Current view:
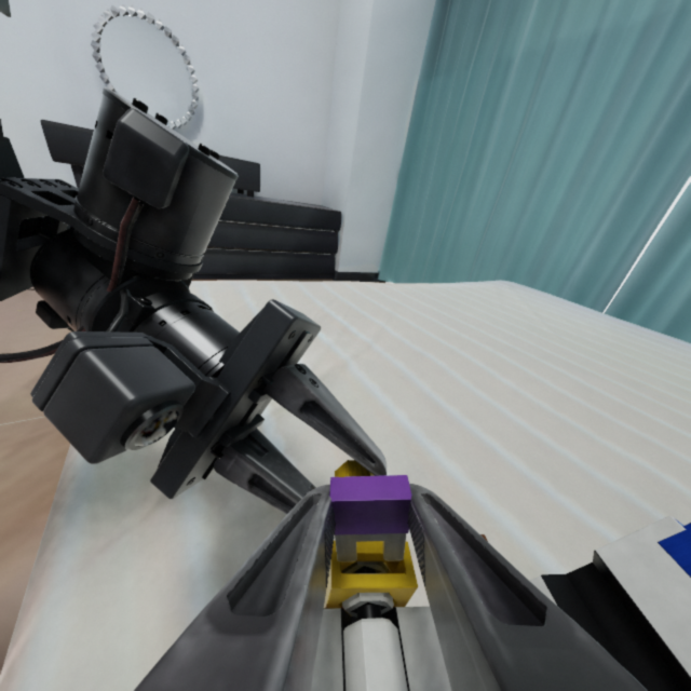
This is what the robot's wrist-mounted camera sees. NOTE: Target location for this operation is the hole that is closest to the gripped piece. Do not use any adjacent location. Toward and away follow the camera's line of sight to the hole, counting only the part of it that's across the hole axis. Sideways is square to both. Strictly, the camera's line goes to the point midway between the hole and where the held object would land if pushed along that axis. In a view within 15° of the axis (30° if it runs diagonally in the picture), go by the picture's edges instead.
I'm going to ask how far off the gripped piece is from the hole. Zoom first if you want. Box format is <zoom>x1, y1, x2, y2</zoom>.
<zoom>300, 440, 470, 610</zoom>
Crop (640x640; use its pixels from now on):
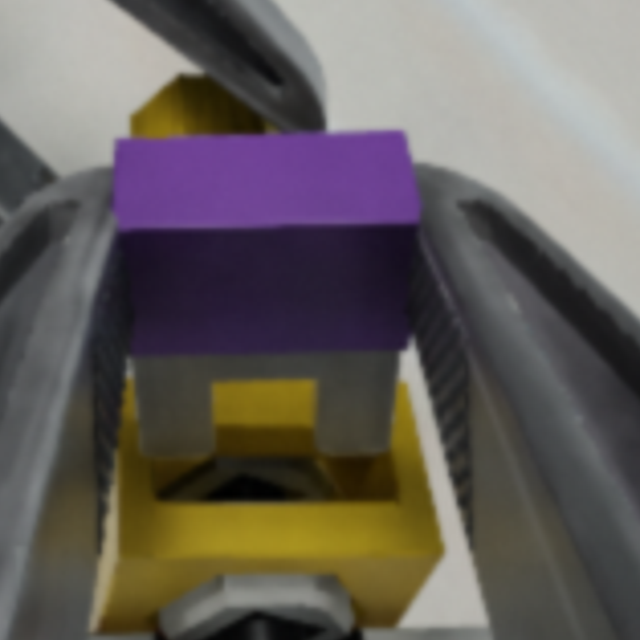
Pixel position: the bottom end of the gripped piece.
(264, 446)
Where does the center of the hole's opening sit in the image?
(275, 464)
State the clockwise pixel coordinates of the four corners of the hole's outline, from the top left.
(152, 426), (385, 428), (401, 503), (155, 504)
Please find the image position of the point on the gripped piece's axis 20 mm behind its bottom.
(263, 334)
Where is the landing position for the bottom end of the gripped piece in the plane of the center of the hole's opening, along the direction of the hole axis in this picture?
(257, 461)
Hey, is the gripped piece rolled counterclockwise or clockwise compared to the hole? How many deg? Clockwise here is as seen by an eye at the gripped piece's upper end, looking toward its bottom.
3.5° clockwise
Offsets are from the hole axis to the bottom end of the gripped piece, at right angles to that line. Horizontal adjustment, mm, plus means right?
2 mm
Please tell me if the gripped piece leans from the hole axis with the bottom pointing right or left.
Right
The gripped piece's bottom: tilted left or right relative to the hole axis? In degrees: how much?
10.3° right
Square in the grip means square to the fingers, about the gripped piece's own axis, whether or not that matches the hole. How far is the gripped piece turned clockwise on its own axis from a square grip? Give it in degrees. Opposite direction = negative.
-2.1
